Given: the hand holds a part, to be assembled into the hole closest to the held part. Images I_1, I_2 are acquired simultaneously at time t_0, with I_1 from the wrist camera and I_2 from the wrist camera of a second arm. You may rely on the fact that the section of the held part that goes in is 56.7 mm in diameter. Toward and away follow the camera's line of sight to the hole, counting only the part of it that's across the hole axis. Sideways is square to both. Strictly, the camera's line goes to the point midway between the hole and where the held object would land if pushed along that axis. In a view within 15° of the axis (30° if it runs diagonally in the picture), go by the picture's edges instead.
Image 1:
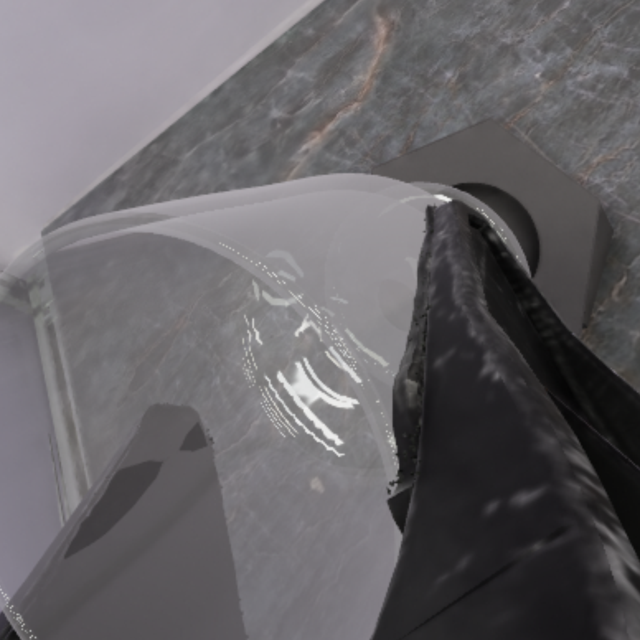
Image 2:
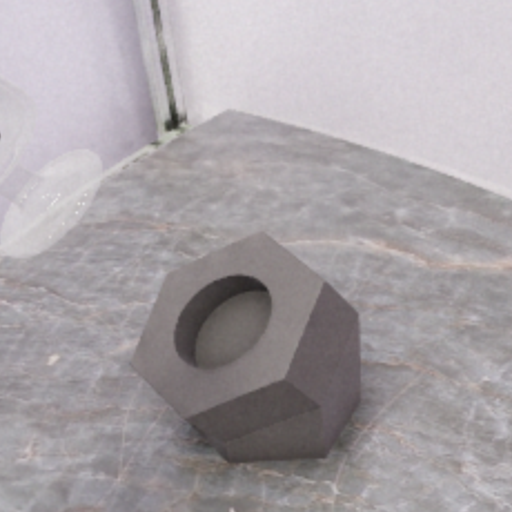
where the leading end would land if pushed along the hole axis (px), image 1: [484, 239]
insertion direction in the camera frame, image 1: [0.28, 0.00, 0.96]
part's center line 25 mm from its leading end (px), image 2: [10, 180]
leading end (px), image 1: [425, 287]
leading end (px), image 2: [53, 205]
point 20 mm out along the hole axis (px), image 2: [200, 306]
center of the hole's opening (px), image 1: [472, 248]
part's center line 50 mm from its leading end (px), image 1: [352, 341]
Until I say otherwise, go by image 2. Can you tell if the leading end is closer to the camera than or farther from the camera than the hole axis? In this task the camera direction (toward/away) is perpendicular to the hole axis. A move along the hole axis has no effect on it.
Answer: closer
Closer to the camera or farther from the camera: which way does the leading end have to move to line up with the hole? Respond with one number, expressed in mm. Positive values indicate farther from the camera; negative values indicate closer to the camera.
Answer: 7
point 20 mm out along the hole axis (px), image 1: [466, 252]
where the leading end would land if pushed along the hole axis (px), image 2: [230, 324]
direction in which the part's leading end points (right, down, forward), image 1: [0.39, -0.07, 0.92]
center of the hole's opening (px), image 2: [221, 321]
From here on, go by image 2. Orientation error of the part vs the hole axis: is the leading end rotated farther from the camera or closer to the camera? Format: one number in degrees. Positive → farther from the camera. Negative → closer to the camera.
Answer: -8
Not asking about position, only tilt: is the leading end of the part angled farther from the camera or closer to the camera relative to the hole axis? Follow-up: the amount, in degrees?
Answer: closer, 8°
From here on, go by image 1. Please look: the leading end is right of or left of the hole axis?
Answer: right
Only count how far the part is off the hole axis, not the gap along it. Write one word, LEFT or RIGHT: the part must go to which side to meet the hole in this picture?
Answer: LEFT
